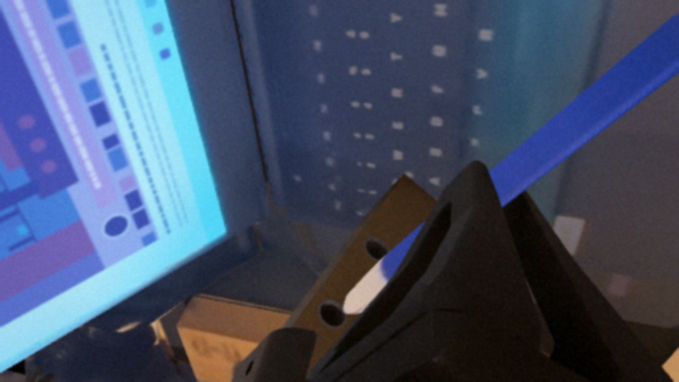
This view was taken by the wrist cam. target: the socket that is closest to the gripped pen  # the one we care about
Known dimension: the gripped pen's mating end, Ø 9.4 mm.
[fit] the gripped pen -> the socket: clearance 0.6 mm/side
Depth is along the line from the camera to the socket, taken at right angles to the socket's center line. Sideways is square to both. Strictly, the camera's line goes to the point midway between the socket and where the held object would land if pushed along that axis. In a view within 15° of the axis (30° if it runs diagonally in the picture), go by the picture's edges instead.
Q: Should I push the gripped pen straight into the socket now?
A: Not yet. Shift the gripped pen 2.5 mm toward the top of the picture and 4.6 mm away from the viewer. Then push it straight in.
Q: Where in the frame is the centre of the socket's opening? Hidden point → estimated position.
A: (332, 313)
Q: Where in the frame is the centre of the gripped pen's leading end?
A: (345, 310)
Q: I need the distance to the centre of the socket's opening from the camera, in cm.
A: 25.7 cm
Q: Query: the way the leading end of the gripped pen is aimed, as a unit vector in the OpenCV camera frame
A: [-0.45, 0.51, 0.73]
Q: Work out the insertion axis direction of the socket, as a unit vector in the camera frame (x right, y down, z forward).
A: [-0.45, 0.54, 0.71]
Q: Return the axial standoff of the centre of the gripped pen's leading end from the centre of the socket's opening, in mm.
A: 13.5 mm
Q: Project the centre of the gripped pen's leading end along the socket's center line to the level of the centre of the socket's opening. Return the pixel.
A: (329, 325)
